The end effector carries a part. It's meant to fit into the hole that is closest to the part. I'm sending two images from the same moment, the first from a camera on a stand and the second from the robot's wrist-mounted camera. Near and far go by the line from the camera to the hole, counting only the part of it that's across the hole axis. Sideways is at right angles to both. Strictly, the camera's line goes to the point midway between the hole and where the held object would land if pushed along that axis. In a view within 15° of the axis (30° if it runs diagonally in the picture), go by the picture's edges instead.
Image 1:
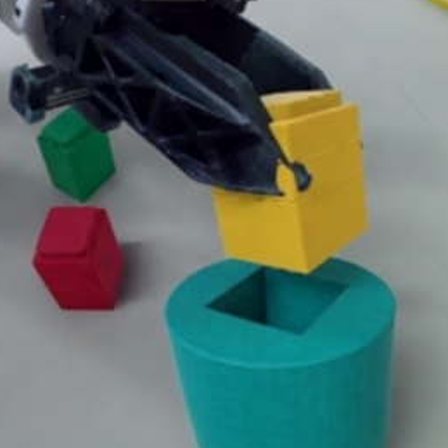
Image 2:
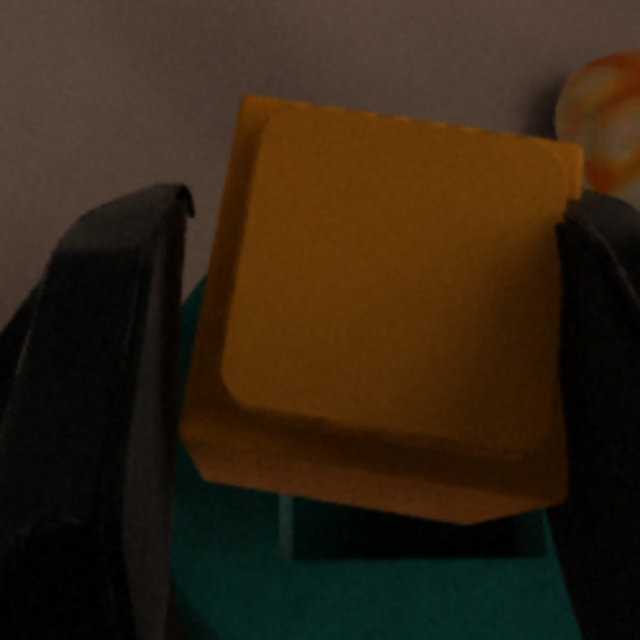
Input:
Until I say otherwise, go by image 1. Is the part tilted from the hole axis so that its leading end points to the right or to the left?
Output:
right
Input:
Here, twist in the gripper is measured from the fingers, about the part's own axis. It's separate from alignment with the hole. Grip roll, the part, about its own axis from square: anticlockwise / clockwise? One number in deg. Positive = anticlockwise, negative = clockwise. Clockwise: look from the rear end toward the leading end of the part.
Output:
-9
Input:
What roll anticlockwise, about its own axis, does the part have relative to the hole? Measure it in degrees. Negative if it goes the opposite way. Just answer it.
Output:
-9
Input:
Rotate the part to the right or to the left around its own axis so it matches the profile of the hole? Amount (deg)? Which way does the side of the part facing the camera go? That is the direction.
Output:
9° right
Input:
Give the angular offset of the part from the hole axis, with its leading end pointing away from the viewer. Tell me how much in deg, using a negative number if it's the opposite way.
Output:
1
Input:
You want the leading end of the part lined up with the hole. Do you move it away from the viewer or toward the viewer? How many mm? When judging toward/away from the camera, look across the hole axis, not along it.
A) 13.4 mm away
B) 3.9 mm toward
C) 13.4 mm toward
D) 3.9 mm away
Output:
B
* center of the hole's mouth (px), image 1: [279, 295]
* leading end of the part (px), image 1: [297, 241]
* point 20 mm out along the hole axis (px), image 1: [277, 233]
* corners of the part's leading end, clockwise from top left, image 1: [225, 256], [290, 217], [369, 228], [307, 274]
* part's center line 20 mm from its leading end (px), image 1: [287, 177]
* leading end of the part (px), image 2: [352, 366]
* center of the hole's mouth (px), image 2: [403, 425]
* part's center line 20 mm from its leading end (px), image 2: [370, 329]
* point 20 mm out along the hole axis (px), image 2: [408, 381]
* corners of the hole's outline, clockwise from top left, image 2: [279, 310], [516, 304], [547, 558], [279, 560]
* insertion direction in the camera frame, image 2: [0.09, 0.48, 0.87]
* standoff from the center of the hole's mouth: 15.9 mm
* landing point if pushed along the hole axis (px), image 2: [354, 402]
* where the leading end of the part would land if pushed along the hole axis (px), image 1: [298, 289]
